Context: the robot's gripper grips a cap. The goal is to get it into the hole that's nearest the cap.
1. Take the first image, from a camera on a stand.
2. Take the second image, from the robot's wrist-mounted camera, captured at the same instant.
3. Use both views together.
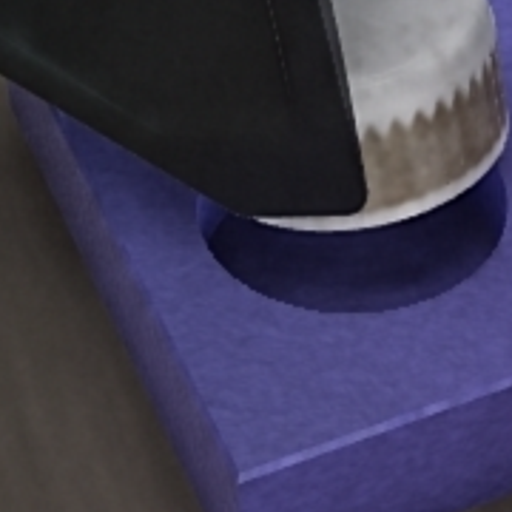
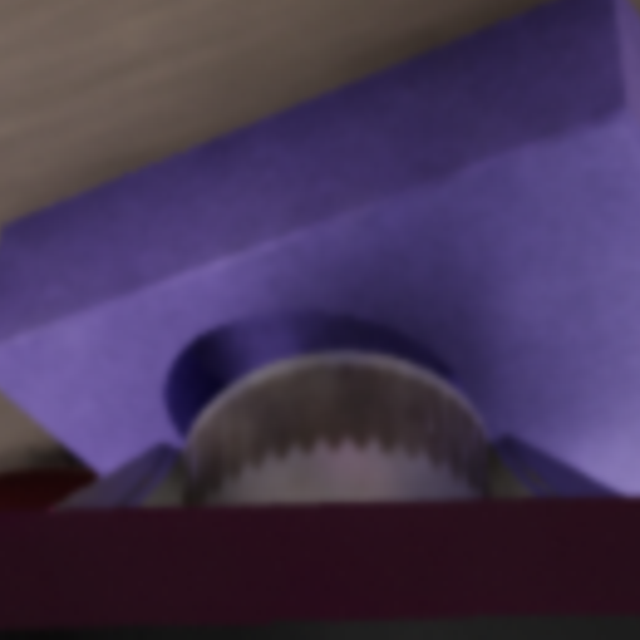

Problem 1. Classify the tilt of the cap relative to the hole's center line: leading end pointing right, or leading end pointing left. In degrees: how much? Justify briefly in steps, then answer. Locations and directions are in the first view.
Leading end at (357, 139)
10 mm back along its center line: (342, 54)
If it were straight, that would be at (357, 61)
The difference has a component of 15.3 px left
At about 10.46 px/mm, that's 15.3 / 10.46 = 1.5 mm
Its rear end leans asin(1.5 / 10) = 9° that way, so its leading end points right
Answer: 9° right

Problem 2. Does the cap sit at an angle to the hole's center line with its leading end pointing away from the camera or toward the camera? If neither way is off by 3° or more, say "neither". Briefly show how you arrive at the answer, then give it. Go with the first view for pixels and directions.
Leading end at (357, 139)
10 mm back along its center line: (342, 54)
If it were straight, that would be at (357, 61)
The difference has a component of 8.4 px away from the camera
At about 6.57 px/mm, that's 8.4 / 6.57 = 1.3 mm
Its rear end leans asin(1.3 / 10) = 7° that way, so its leading end points toward the camera
Answer: toward

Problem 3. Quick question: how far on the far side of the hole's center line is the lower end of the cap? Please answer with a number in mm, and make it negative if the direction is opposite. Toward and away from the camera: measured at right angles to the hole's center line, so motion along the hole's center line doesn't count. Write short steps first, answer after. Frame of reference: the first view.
The first view: leading end at (357, 139), hole at (353, 200)
The second view: leading end at (336, 466), hole at (316, 408)
Let g be the gap along the axis, d the offset away from the first view's camera, and s the offset to the right in the first view
s ≈ 0.4 mm
In the first view it looks 6.0 mm out along the axis: 0.73 g + 0.69 d = 6.0
In the second view it looks 2.5 mm across the axis (right is positive): 0.98 d + 0.22 s = 2.5
Solving: g = 5.9 mm, d = 2.5 mm
Answer: 2.5
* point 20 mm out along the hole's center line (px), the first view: (353, 44)
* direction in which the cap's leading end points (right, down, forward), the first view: [0.09, 0.84, 0.53]
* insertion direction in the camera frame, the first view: [-0.06, 0.78, 0.63]
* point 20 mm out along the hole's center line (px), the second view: (298, 616)
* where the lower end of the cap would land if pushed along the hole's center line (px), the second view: (340, 409)
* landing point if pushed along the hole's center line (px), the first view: (357, 183)

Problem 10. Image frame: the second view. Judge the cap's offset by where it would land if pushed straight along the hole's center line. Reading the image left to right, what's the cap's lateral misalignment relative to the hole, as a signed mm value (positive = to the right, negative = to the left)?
+2.5 mm
